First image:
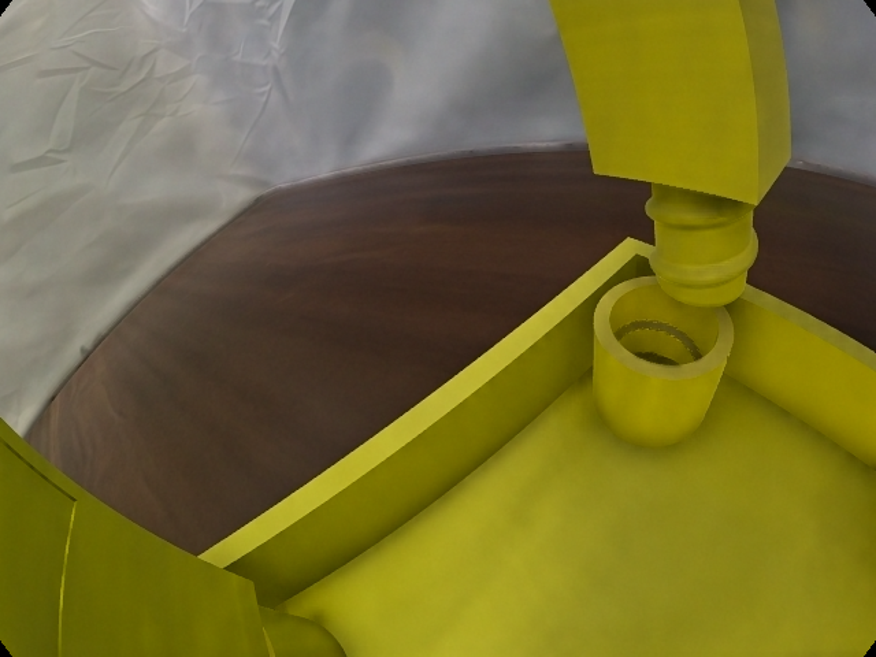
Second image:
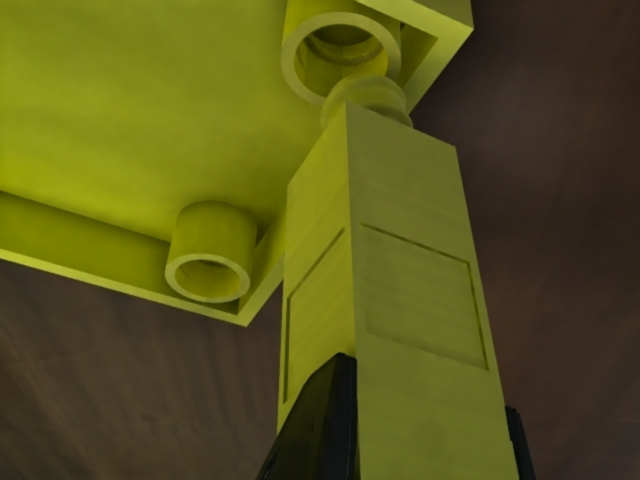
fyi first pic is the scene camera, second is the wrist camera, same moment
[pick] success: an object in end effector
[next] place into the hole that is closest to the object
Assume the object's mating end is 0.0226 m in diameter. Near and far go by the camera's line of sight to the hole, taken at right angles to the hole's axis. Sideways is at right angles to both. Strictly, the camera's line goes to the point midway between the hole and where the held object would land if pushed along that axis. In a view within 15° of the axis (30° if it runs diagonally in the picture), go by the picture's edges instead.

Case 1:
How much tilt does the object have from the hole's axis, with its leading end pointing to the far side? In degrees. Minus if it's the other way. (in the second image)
4
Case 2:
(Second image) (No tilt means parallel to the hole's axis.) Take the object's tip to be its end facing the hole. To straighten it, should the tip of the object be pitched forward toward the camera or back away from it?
The tip should be pitched forward toward the camera.
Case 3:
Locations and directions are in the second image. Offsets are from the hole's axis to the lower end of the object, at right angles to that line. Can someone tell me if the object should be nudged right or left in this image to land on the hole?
It should be nudged left.
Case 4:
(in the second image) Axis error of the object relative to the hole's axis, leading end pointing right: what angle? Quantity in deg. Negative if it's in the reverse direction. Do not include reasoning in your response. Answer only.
-3
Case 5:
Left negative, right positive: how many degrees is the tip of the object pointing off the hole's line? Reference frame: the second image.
-3°
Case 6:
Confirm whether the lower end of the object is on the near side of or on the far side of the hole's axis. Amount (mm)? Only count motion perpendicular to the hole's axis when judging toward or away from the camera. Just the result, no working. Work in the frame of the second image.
far side, 7.2 mm
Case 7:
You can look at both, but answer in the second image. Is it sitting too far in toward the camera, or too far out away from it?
Too far out away from it
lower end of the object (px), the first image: (700, 278)
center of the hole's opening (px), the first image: (664, 320)
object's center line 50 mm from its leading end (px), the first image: (680, 24)
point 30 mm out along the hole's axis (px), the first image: (676, 187)
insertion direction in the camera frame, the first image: [0.29, 0.72, 0.63]
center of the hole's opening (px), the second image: (340, 63)
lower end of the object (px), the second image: (365, 102)
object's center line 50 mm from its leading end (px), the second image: (375, 241)
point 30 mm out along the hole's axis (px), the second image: (336, 143)
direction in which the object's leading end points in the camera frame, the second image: [0.00, -0.74, 0.68]
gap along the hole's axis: 7.0 mm
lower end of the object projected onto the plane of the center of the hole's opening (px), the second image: (365, 85)
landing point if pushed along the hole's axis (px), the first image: (696, 303)
